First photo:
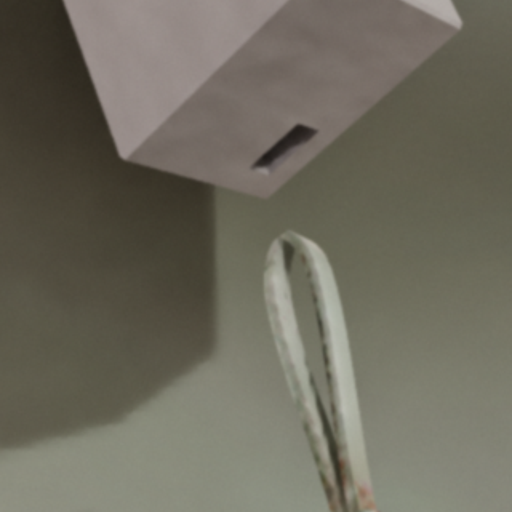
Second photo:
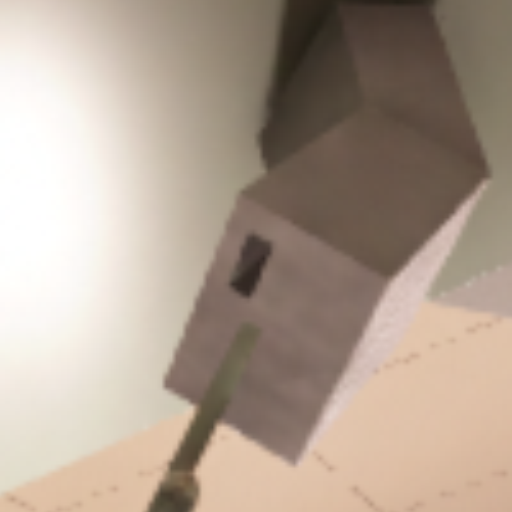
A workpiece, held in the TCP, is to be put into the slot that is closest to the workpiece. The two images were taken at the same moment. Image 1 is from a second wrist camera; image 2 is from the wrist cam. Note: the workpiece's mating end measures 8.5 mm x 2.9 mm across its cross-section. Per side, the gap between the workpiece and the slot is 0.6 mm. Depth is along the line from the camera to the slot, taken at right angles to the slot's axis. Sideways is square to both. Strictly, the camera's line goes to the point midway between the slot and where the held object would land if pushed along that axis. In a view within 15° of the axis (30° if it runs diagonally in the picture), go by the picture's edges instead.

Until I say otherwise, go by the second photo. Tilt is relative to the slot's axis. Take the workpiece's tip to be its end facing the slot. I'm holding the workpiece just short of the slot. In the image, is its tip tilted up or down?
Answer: Up
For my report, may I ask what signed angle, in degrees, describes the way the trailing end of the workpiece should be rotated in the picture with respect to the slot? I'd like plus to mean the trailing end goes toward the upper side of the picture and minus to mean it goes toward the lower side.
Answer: +10°
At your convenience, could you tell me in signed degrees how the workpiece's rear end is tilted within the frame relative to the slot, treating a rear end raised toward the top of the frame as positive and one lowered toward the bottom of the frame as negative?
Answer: -10°
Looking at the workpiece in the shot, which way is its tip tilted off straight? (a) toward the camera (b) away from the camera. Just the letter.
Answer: b
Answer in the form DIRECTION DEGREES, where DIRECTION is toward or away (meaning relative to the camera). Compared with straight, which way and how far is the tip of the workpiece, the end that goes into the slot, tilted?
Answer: away 5
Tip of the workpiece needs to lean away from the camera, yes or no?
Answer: No
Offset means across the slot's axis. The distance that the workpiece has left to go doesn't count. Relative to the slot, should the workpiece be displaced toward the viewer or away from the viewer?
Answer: Away from the viewer
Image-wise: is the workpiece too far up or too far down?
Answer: Too far down
